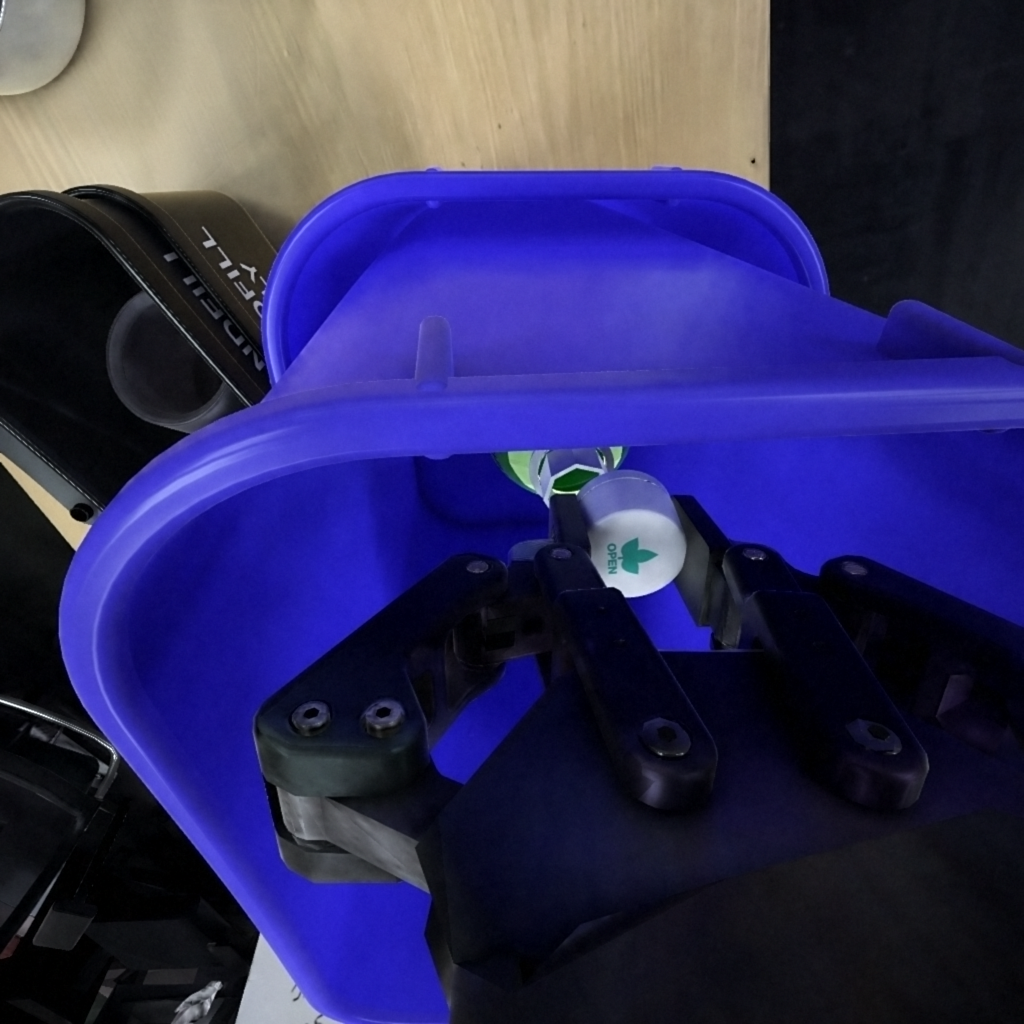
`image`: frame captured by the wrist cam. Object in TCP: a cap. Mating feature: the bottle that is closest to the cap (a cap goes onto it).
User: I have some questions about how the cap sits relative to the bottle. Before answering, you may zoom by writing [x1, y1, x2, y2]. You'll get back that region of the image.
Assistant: [480, 390, 720, 630]
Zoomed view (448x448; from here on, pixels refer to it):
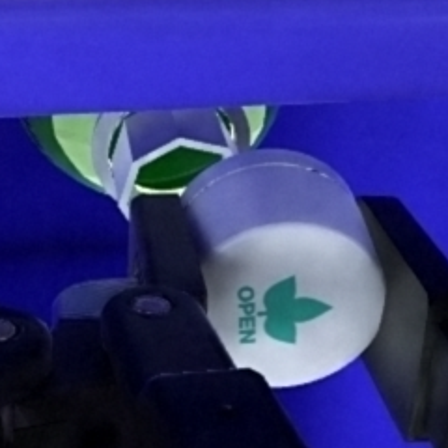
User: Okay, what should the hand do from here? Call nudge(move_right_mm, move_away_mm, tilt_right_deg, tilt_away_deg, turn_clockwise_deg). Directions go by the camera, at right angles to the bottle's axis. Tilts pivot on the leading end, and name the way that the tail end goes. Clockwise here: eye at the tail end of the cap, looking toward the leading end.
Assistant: nudge(-10.8, 7.9, 3, 0, 0)
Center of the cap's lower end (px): (262, 230)
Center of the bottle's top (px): (184, 196)
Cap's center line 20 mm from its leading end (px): (282, 308)
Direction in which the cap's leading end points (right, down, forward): [0.02, -0.56, 0.83]
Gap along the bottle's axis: 28.8 mm
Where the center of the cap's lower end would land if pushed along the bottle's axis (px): (230, 143)
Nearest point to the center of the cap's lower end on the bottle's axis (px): (209, 287)
